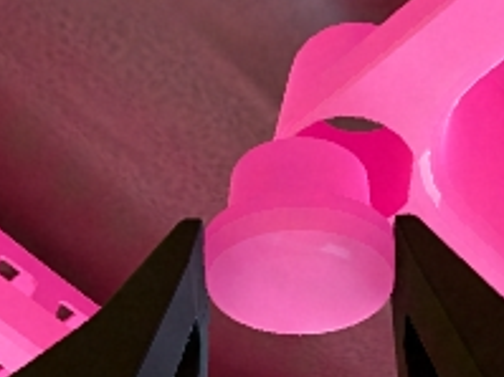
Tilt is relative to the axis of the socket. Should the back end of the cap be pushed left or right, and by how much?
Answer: Left, 7°
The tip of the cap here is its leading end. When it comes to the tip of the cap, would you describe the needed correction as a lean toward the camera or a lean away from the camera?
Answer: Away
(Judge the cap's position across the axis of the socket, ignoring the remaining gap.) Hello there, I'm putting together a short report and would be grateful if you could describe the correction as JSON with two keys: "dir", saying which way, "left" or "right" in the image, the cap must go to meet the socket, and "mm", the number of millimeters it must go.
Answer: {"dir": "right", "mm": 8.0}
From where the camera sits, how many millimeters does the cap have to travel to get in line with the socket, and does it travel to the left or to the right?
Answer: 8.0 mm, to the right
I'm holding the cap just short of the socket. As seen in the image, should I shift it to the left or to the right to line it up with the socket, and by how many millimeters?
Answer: To the right, 8.0 mm
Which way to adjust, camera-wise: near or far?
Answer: Far.
